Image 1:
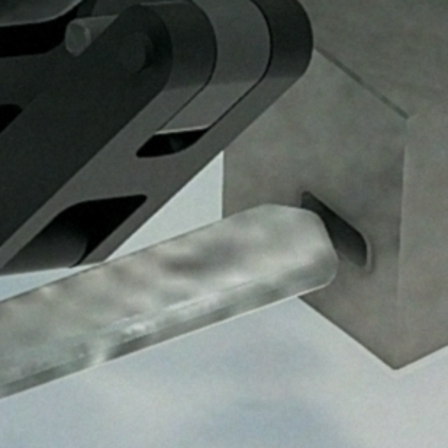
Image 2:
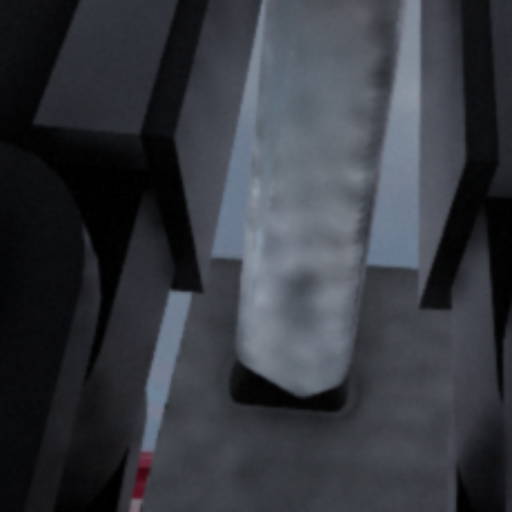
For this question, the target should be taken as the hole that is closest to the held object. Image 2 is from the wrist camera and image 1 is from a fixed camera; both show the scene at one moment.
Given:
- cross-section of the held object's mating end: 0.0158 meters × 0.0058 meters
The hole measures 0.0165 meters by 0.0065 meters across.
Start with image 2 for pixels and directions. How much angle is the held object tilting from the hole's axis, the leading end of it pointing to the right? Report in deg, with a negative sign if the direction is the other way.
0
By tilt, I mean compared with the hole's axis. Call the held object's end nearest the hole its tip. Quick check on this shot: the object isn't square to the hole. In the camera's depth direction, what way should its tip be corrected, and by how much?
Toward the camera, 4°
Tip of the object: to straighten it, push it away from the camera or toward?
Toward
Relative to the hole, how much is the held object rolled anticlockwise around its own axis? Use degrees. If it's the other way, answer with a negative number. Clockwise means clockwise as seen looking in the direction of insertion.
-15
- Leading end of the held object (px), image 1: [323, 231]
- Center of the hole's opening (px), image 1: [333, 229]
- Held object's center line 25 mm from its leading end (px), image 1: [192, 280]
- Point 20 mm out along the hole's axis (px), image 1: [228, 274]
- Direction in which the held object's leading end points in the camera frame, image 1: [0.78, -0.31, 0.54]
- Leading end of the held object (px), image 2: [293, 375]
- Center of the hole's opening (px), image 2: [289, 382]
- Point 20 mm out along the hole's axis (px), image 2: [301, 288]
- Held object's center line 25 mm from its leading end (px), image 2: [305, 267]
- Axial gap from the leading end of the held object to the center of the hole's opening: 1.6 mm
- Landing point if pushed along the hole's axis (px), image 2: [292, 382]
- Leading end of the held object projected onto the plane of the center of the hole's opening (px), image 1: [332, 228]
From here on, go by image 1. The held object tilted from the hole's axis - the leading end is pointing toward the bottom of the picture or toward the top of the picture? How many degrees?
3 deg down
